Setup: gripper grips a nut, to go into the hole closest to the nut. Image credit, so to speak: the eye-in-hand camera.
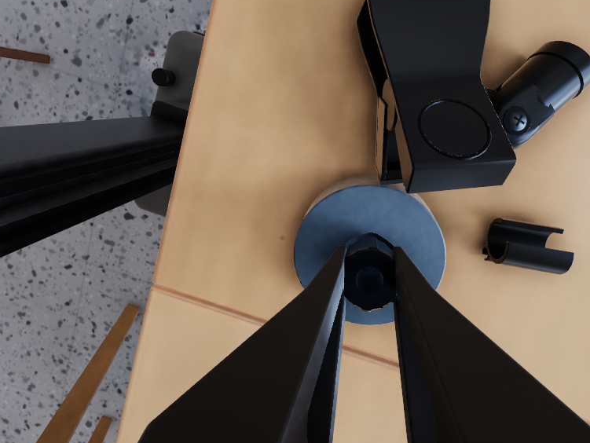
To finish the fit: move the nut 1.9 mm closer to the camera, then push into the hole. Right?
No. That move goes the wrong way. Swing the nut's back end 11° farther from the camera, pivoting on its leading end. Move the nut 1.9 mm farther from the camera. Then guide it straight in.
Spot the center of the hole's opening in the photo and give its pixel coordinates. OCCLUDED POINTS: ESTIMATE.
(369, 258)
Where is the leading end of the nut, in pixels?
(369, 263)
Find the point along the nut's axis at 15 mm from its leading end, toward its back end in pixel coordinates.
(369, 279)
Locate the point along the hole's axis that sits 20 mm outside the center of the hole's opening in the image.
(369, 289)
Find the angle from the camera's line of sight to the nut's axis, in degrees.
20°
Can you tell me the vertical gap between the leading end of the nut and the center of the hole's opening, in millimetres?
6.7 mm
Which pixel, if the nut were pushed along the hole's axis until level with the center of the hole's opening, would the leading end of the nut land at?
(369, 254)
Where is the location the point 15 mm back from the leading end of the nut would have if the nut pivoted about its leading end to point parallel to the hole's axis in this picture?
(370, 287)
